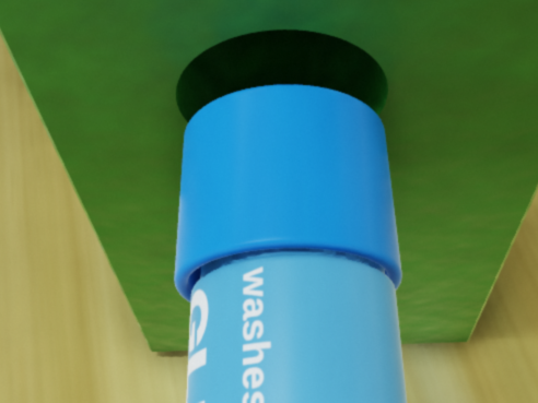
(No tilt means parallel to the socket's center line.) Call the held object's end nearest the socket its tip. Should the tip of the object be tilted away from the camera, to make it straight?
Yes
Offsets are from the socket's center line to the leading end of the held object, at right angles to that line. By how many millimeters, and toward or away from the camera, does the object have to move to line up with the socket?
3 mm toward the camera.
